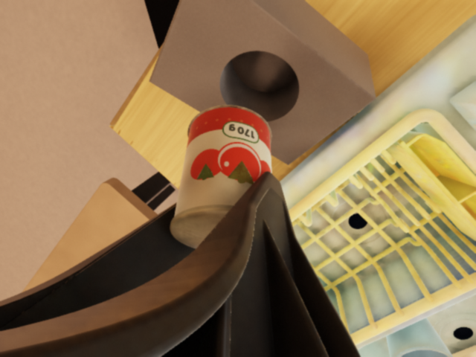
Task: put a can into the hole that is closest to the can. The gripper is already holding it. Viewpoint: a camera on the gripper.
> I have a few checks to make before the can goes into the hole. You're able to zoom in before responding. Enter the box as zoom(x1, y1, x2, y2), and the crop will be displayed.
zoom(130, 0, 390, 260)
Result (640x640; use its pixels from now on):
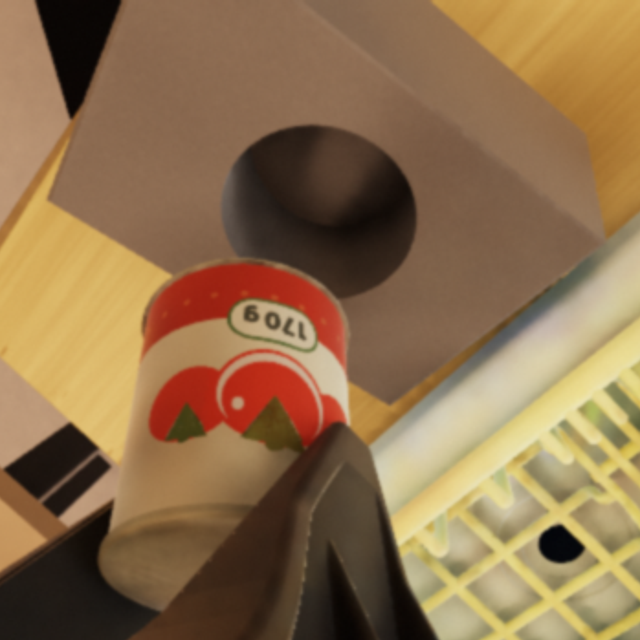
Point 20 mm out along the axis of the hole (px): [302, 272]
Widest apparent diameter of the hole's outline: 197 px
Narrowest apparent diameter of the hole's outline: 172 px

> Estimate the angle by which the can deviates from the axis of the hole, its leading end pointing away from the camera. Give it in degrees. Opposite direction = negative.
-1
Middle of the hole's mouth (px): [316, 222]
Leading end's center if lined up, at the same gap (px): [292, 313]
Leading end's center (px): [245, 339]
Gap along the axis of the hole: 34.3 mm

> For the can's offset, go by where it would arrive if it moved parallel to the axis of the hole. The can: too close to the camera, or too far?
Too far
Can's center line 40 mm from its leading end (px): [236, 492]

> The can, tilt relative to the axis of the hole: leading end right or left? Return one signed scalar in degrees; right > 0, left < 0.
-10

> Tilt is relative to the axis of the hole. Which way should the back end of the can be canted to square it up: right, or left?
It should be canted left.
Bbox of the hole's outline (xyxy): [220, 125, 416, 299]
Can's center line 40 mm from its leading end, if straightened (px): [200, 481]
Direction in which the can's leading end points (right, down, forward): [0.03, -0.82, 0.57]

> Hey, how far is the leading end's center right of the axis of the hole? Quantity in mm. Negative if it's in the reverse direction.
-8.2
